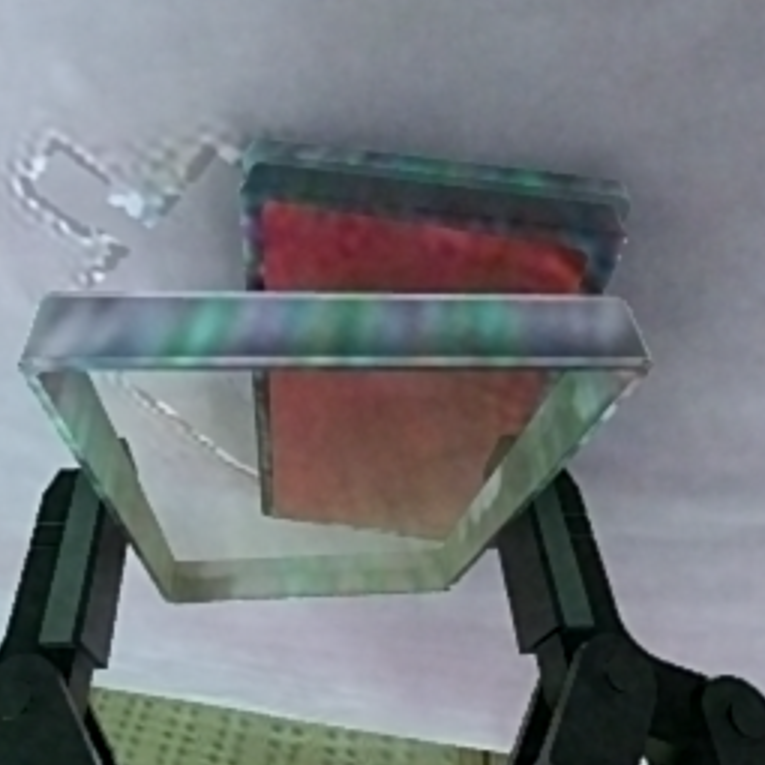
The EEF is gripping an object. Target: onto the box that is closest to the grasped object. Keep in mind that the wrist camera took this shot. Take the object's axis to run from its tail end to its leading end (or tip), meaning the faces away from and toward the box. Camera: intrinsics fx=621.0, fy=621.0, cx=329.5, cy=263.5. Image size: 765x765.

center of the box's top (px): (395, 412)
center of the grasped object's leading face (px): (320, 476)
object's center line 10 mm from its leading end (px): (321, 525)
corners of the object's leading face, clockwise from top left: (32, 290), (635, 294), (445, 556), (168, 563)
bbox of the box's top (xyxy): [235, 182, 632, 561]
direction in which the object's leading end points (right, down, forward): [-0.04, -0.77, 0.64]

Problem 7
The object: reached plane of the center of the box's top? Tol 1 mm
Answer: no
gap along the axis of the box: 28.0 mm
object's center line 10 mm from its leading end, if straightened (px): (310, 520)
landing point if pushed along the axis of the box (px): (342, 378)

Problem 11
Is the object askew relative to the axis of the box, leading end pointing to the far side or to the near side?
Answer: near side

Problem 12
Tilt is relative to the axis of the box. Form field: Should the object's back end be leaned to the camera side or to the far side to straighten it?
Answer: The back end should be leaned 11.9° to the camera side.

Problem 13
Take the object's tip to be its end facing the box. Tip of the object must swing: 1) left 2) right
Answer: 2

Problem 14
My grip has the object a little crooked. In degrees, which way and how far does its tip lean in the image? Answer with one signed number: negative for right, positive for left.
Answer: 13.2°

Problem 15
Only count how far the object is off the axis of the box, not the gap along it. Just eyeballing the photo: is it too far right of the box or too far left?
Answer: It's too far left.

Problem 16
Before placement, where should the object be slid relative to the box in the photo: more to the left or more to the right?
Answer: It should be slid more to the right.

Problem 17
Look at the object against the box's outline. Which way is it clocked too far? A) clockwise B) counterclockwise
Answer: A

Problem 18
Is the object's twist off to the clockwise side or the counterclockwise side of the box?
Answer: clockwise

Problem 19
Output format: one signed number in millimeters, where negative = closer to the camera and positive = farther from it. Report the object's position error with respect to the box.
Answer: -9.0

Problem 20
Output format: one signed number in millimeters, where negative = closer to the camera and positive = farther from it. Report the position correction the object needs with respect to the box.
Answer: 9.0
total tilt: 17.7°
